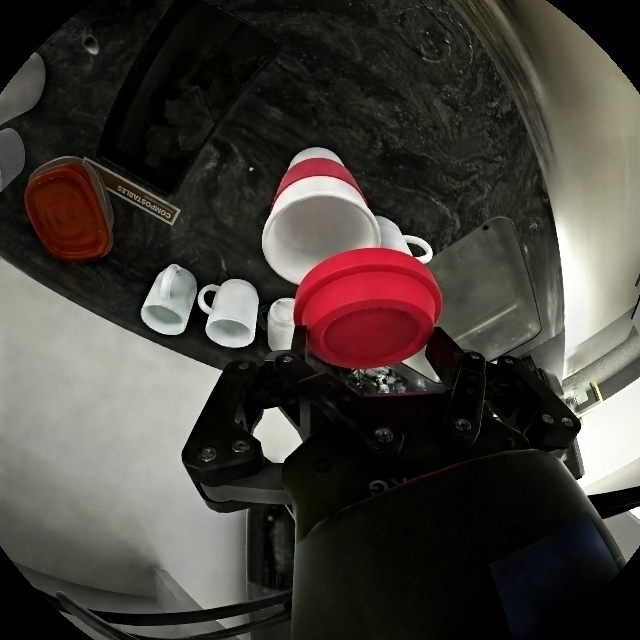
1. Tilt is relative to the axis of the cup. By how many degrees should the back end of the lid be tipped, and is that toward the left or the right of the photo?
2°, toward the right.
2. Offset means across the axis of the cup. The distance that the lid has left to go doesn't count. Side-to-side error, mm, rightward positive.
26 mm
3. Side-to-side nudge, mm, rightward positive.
-26 mm
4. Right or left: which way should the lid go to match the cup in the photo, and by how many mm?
Left, 26 mm
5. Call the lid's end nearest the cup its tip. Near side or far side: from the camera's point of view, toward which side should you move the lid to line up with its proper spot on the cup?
Near side
